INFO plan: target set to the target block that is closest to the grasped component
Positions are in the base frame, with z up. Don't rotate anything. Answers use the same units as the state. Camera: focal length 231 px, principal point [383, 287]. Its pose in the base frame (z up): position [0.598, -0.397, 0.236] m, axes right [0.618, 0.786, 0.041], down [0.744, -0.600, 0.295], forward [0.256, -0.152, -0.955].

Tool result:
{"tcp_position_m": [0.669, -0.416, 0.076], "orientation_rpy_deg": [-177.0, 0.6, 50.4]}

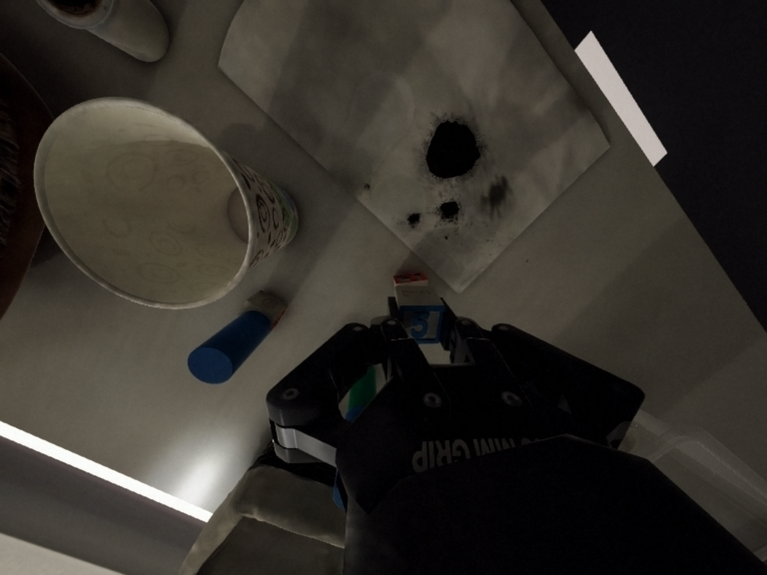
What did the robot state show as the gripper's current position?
[0.669, -0.416, 0.076]

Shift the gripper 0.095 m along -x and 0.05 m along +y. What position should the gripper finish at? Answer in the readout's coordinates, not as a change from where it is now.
[0.574, -0.366, 0.076]
